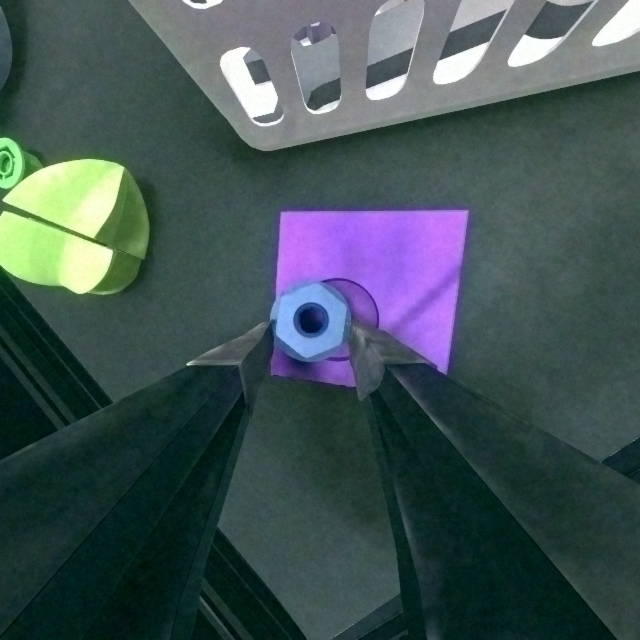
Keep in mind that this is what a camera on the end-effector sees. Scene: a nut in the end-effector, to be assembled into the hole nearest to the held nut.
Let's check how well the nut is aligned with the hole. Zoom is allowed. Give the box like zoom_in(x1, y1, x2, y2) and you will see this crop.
zoom_in(240, 210, 460, 430)
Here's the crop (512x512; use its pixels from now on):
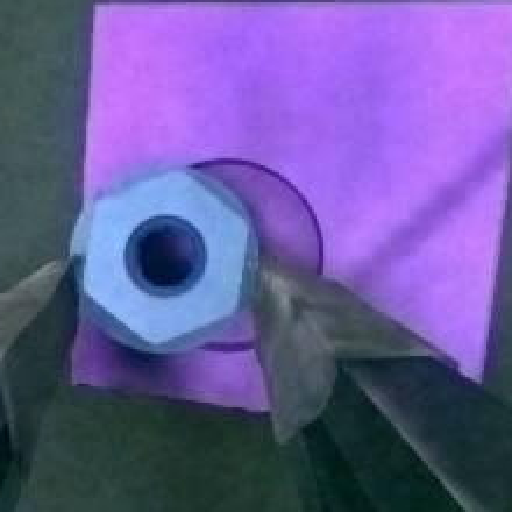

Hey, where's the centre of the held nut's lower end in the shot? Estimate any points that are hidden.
[165, 258]

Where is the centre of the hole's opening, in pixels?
[222, 256]

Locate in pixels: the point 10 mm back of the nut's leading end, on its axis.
[166, 256]

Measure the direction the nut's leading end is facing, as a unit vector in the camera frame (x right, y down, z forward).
[-0.06, 0.03, 1.00]

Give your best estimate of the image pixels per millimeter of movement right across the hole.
5.0

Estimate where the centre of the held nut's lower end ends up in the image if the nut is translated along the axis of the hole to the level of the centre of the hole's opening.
[175, 255]

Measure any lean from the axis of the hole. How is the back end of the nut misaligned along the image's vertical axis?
Tilted up

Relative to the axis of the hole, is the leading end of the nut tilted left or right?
Left

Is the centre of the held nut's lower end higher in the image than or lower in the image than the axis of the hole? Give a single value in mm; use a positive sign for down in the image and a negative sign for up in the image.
0

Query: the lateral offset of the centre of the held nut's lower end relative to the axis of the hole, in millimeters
10 mm
